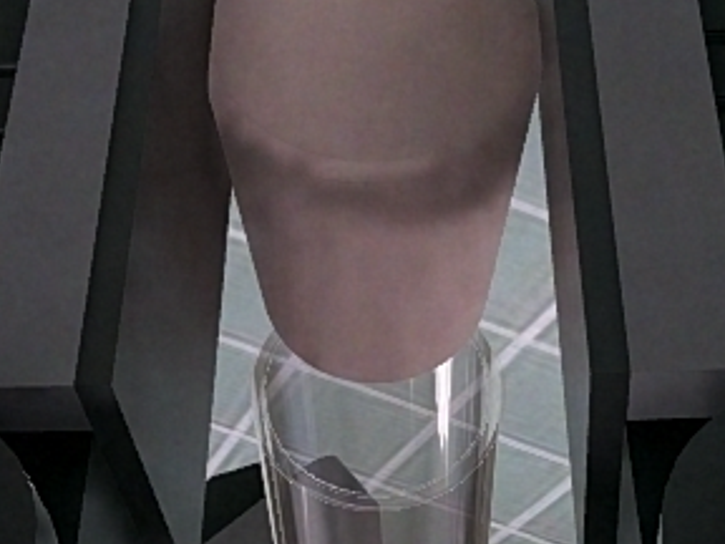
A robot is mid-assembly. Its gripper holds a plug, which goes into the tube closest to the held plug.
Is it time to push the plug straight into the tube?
Yes. It's lined up and straight, so push it straight in.
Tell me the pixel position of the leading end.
(374, 287)
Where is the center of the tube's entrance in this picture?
(375, 385)
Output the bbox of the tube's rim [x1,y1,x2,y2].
[264, 288, 487, 490]
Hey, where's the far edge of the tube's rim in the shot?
(371, 288)
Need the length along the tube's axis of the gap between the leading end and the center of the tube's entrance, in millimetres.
14.2 mm
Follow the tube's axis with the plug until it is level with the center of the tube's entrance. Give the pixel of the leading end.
(378, 383)
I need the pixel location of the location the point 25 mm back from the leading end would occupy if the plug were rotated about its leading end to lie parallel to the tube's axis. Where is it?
(366, 66)
